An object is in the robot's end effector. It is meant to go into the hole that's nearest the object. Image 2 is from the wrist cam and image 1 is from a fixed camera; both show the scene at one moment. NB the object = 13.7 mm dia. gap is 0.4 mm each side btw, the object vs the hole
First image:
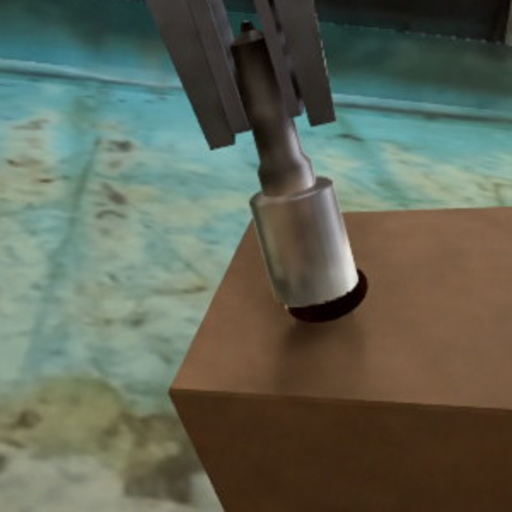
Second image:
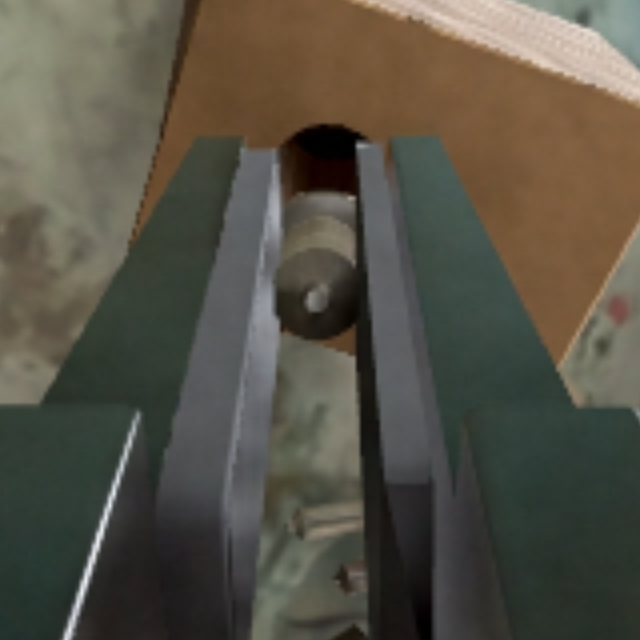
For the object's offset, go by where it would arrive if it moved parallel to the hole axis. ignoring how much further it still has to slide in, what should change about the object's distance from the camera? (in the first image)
make it farther

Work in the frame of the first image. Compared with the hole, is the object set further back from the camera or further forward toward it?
Further forward

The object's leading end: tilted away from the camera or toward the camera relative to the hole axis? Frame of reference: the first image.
toward
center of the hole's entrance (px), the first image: (325, 291)
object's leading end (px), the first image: (316, 290)
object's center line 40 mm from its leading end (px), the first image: (253, 52)
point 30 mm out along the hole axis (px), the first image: (275, 148)
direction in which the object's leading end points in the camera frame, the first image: [0.26, 0.96, 0.12]
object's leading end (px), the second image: (322, 245)
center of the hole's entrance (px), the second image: (327, 180)
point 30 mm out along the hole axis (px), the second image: (317, 298)
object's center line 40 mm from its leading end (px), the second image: (318, 290)
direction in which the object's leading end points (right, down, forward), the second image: [0.01, -0.08, 1.00]
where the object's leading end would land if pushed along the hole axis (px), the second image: (324, 225)
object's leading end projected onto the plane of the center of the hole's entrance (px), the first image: (326, 316)
